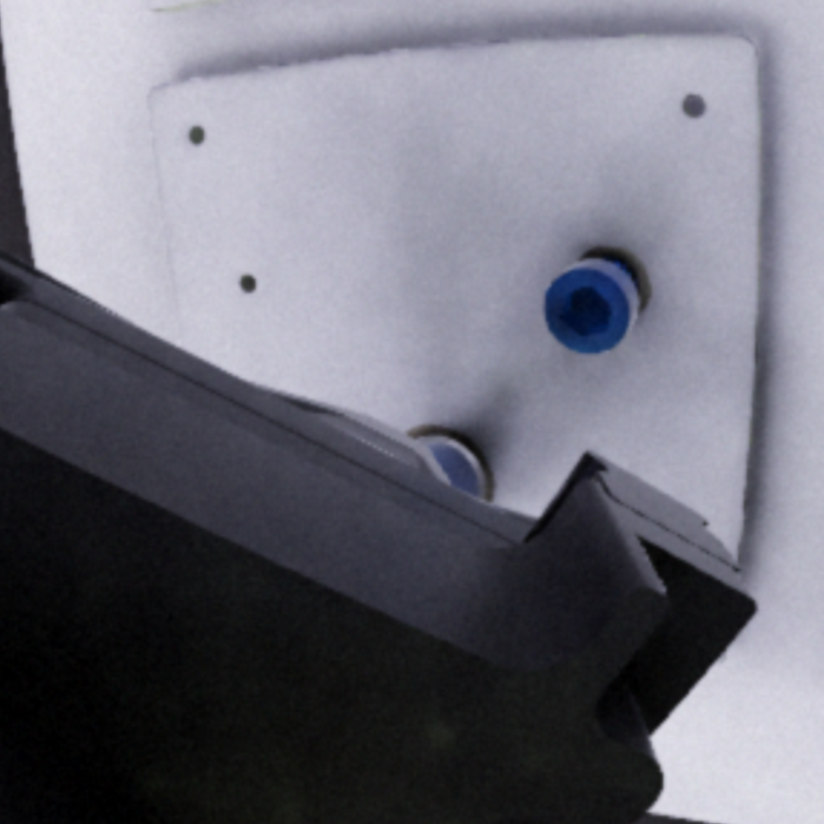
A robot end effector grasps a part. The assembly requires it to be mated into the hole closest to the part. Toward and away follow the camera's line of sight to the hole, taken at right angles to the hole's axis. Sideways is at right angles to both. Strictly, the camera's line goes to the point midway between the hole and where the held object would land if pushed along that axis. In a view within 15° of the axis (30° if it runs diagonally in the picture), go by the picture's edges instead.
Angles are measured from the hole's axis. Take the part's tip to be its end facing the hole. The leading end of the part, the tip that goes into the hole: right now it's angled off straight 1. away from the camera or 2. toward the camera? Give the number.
1
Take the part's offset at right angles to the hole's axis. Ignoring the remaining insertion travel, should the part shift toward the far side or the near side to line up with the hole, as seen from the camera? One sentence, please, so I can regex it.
It should shift toward the far side.
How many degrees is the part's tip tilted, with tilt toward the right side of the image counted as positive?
13.6°
